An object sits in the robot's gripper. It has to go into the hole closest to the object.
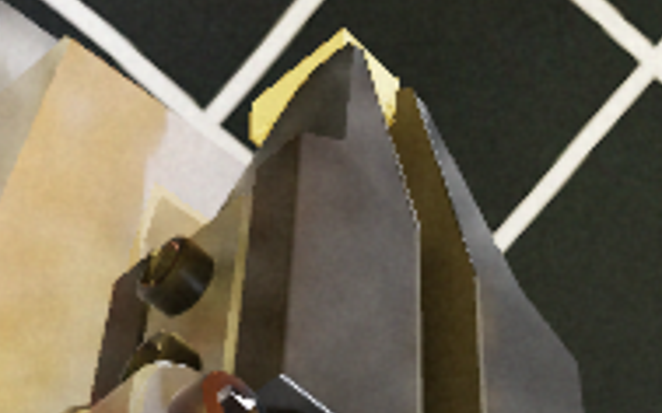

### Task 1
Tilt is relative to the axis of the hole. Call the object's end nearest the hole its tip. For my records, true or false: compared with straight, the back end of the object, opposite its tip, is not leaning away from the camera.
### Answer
False
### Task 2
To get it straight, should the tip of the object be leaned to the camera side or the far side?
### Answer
Lean it 18° to the far side.
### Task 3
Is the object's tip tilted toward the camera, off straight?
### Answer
Yes.
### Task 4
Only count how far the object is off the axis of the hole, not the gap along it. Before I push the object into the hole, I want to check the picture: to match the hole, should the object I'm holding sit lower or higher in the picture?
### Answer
lower
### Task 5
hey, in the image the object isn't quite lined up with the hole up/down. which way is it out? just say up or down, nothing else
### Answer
up
